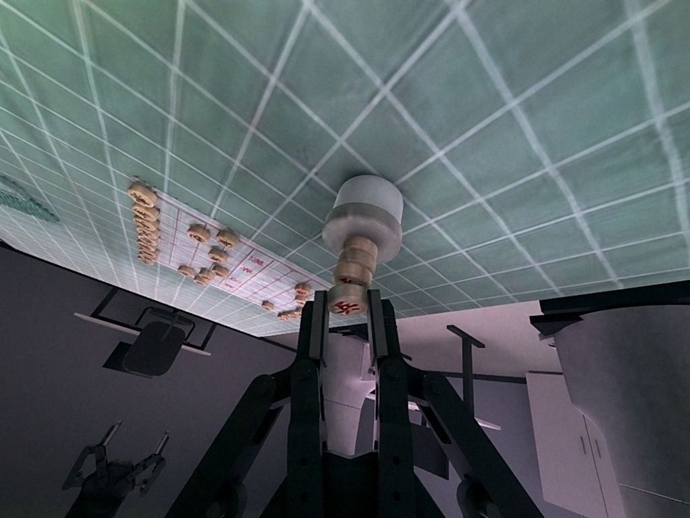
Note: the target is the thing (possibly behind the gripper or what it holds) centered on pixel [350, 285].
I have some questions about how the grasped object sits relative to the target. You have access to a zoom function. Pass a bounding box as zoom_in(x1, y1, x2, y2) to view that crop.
zoom_in(310, 230, 410, 330)
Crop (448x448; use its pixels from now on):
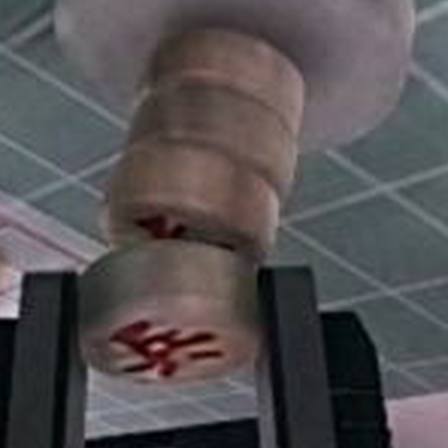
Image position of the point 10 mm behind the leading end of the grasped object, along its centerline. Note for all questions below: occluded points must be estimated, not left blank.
(169, 351)
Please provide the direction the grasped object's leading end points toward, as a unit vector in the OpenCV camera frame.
[-0.01, -0.80, 0.60]
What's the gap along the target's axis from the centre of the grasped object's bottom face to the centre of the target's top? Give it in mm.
6.8 mm
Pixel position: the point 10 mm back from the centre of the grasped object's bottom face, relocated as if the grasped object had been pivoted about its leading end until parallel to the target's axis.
(150, 352)
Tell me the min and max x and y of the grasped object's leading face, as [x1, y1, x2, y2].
[76, 234, 260, 325]
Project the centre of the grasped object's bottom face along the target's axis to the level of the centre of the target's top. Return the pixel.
(179, 238)
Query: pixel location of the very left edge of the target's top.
(95, 225)
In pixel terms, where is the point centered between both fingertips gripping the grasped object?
(170, 346)
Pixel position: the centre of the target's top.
(180, 246)
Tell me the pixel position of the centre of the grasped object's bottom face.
(168, 283)
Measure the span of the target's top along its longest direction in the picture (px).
175 px
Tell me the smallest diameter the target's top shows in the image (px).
74 px
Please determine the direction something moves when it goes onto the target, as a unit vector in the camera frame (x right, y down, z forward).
[0.23, -0.83, 0.51]
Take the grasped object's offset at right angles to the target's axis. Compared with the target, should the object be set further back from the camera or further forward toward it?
Further back
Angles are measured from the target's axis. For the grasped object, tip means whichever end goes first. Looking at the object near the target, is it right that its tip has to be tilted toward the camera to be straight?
Yes
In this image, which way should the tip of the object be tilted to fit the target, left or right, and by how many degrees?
Right, 14 degrees
